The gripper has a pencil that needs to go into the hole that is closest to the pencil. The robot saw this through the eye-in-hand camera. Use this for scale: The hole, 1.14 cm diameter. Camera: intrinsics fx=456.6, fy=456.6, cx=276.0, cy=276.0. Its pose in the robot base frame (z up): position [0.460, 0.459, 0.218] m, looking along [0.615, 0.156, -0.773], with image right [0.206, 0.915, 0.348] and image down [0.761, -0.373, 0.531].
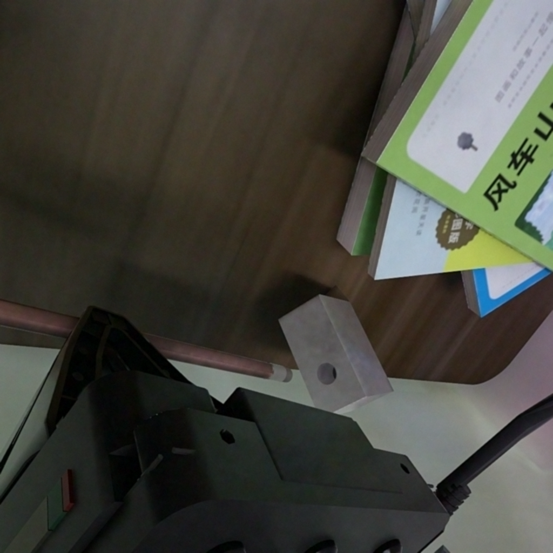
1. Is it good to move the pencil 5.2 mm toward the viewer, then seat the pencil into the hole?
Not yet. Tilt the pencil's back end 10° toward the bottom of the picture and 8° toward the viewer, pivoting on its leading end. Then make that move, and push it straight in.
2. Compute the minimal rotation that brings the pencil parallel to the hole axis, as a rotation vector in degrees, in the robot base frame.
[-8, 11, 1]
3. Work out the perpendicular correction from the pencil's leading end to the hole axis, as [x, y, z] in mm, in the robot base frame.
[-1.0, 3.8, 3.5]
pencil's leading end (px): (288, 375)
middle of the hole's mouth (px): (326, 373)
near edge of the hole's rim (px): (336, 372)
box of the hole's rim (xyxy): [316, 362, 336, 384]
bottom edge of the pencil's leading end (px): (287, 382)
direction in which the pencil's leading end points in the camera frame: [0.64, 0.29, 0.71]
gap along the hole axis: 31.6 mm
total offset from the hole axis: 5.2 mm
